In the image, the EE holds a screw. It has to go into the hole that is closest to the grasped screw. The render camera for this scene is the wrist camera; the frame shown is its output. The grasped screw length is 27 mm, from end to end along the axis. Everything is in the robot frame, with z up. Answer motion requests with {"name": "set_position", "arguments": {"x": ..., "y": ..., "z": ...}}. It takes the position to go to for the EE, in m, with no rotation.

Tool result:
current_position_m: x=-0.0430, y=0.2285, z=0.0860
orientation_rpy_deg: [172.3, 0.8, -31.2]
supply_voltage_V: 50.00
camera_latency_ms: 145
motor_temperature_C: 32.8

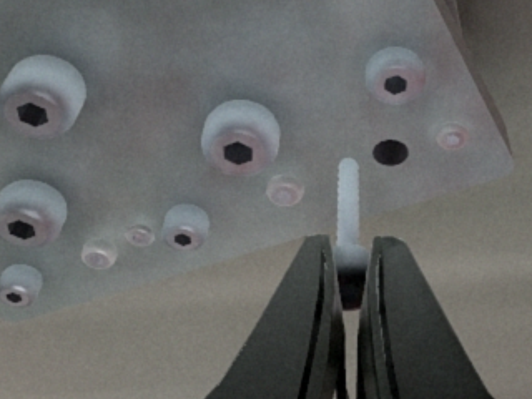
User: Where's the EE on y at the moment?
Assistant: 0.2285
